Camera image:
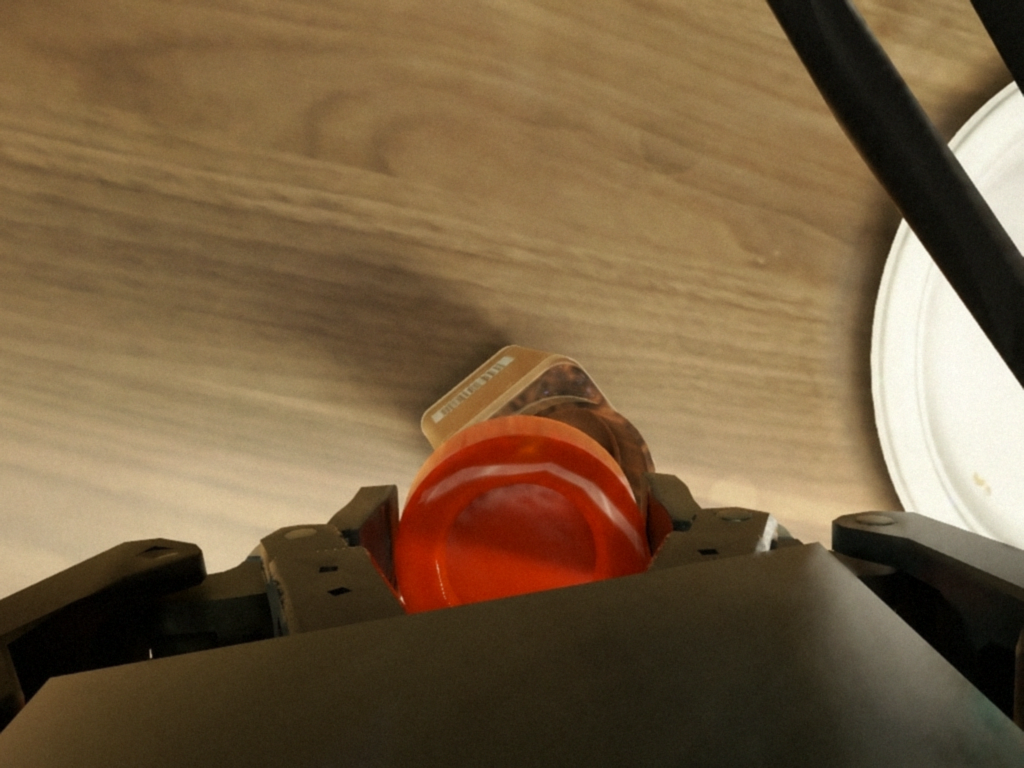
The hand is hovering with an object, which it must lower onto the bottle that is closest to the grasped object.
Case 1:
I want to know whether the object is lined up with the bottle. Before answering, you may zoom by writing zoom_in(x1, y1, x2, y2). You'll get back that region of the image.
zoom_in(290, 278, 780, 768)
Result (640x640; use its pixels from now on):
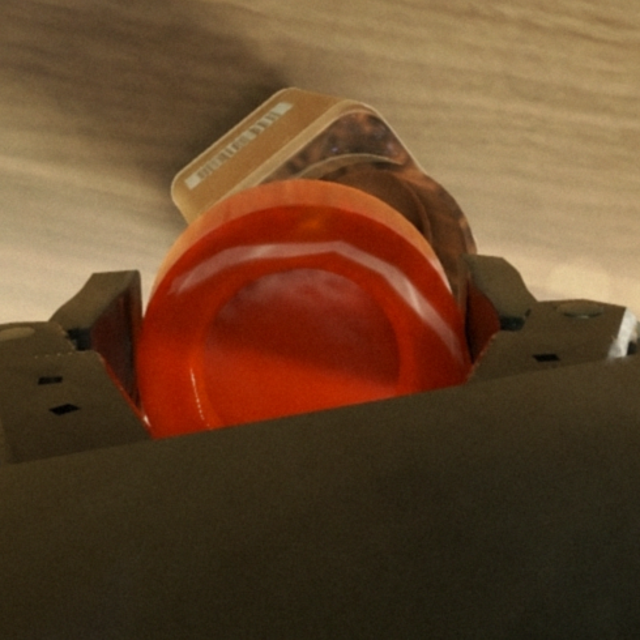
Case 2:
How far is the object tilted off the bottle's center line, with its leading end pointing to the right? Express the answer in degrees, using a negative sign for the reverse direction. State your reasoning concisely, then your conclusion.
Leading end at (300, 330)
10 mm back along its center line: (301, 353)
If it were straight, that would be at (313, 348)
The difference has a component of 12.0 px to the left
At about 7.28 px/mm, that's 12.0 / 7.28 = 1.6 mm
Its back end leans asin(1.6 / 10) = 9° that way, so its leading end points to the right
Answer: +9
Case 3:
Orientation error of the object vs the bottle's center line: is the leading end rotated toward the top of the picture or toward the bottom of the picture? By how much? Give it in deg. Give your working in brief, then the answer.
Leading end at (300, 330)
10 mm back along its center line: (301, 353)
If it were straight, that would be at (313, 348)
The difference has a component of 5.1 px toward the bottom of the picture
At about 7.26 px/mm, that's 5.1 / 7.26 = 0.7 mm
Its back end leans asin(0.7 / 10) = 4° that way, so its leading end points toward the top of the picture
Answer: Up, 4°
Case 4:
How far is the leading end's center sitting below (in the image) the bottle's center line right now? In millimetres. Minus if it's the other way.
+2.3
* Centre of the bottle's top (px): (373, 268)
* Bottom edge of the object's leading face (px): (300, 477)
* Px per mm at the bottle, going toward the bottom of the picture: 5.7
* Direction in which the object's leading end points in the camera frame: [0.00, -0.15, 0.99]
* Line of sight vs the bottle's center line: 17°
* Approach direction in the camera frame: [-0.17, -0.08, 0.98]
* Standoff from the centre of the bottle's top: 32.8 mm
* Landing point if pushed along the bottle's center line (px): (266, 285)
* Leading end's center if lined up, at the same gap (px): (426, 310)
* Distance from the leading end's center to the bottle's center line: 18.8 mm
